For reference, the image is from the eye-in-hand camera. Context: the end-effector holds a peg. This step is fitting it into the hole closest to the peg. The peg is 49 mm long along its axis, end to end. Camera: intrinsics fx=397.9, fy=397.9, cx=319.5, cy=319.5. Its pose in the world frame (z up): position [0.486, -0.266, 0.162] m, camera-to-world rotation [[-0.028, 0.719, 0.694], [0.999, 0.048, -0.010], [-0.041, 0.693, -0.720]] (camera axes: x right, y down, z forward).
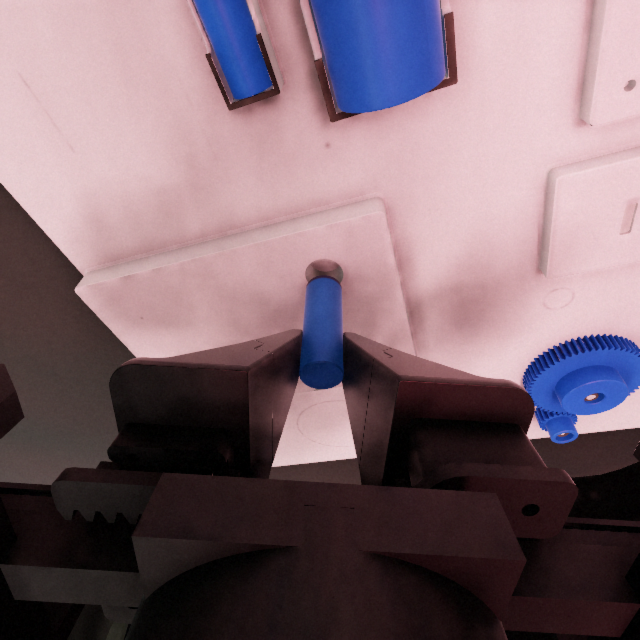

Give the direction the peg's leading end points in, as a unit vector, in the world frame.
[0.01, -0.02, -1.00]
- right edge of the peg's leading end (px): [341, 289]
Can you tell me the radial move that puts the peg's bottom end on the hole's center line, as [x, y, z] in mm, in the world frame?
[-4.8, -0.1, 0.0]
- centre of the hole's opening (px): [324, 275]
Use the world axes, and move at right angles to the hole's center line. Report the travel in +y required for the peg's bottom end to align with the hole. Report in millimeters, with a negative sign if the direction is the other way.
0
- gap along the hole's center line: 4 mm
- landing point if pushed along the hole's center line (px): [324, 283]
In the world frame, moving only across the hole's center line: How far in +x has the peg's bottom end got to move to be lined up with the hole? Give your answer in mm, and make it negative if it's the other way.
-5
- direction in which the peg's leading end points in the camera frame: [0.02, -0.69, 0.73]
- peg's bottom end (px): [323, 289]
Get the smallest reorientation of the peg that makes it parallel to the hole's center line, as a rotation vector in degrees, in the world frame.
[1, 0, 0]
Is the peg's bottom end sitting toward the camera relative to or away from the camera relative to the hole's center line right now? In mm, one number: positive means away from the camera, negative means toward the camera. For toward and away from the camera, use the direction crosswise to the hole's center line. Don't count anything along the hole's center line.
5
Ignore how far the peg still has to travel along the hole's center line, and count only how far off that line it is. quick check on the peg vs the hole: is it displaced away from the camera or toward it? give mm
away from the camera, 5 mm
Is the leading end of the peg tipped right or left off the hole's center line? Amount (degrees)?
left, 1°
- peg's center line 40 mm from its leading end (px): [322, 356]
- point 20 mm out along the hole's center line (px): [322, 305]
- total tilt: 1°
